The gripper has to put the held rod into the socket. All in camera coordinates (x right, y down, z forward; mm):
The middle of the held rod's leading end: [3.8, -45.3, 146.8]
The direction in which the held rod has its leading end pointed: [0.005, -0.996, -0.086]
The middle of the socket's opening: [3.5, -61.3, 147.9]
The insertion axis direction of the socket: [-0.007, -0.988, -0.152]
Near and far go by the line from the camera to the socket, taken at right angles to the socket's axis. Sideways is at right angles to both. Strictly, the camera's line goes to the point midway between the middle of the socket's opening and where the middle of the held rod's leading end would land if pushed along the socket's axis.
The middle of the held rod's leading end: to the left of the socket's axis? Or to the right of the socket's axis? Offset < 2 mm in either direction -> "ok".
ok

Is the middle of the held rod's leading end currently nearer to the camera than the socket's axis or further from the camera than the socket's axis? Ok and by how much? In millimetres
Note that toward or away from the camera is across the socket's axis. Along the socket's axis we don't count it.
Nearer, 3.5 mm

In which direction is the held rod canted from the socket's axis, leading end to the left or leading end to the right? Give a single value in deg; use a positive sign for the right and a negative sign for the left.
0.6

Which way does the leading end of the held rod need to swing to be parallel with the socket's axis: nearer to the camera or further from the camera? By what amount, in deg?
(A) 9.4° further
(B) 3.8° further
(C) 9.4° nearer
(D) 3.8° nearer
D
